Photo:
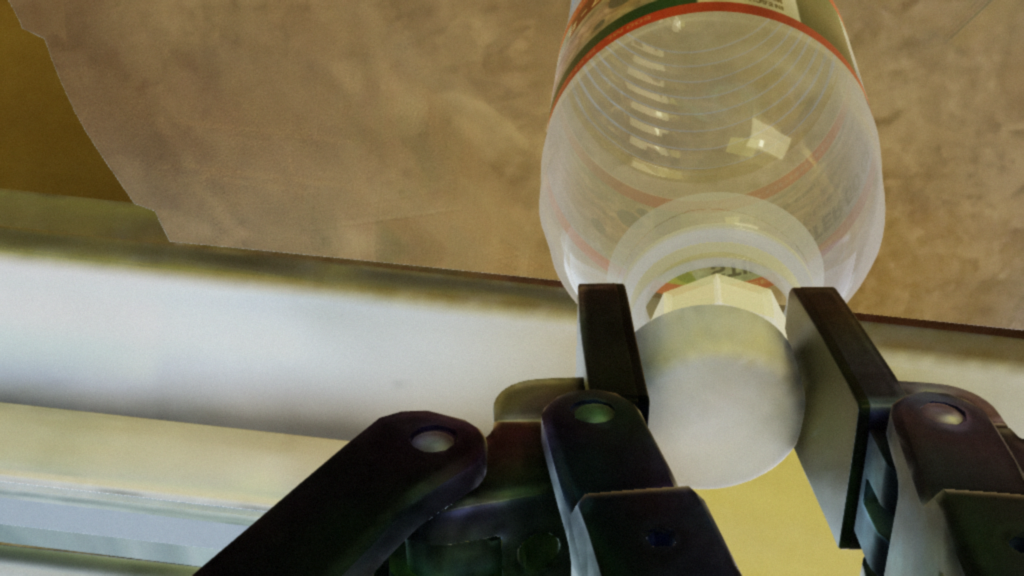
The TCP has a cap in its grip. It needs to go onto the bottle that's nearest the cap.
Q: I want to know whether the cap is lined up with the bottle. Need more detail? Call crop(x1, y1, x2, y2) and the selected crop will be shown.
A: crop(520, 200, 840, 520)
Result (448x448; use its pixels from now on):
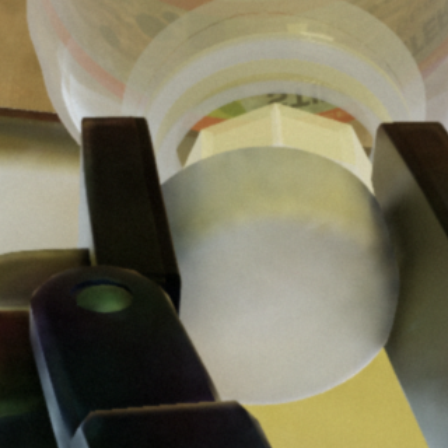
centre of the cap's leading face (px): [255, 250]
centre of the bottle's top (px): [279, 225]
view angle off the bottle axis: 40.4°
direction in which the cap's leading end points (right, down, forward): [0.01, -0.56, 0.83]
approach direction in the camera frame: [0.10, -0.60, 0.80]
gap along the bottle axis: 4 mm
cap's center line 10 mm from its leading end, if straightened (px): [258, 314]
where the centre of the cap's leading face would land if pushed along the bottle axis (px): [254, 228]
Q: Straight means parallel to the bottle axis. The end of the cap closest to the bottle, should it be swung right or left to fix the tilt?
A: It should be swung right.
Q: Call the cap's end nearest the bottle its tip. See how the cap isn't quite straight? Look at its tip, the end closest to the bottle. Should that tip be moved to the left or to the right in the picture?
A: Right
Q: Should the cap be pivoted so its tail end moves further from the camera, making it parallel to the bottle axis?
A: yes
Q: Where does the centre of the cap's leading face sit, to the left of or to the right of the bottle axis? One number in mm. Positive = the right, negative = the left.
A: -3
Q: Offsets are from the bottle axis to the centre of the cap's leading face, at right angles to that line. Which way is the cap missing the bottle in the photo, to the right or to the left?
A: It's missing it to the left.
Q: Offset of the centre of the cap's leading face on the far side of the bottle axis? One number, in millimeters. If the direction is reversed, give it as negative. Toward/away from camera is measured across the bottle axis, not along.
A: 0
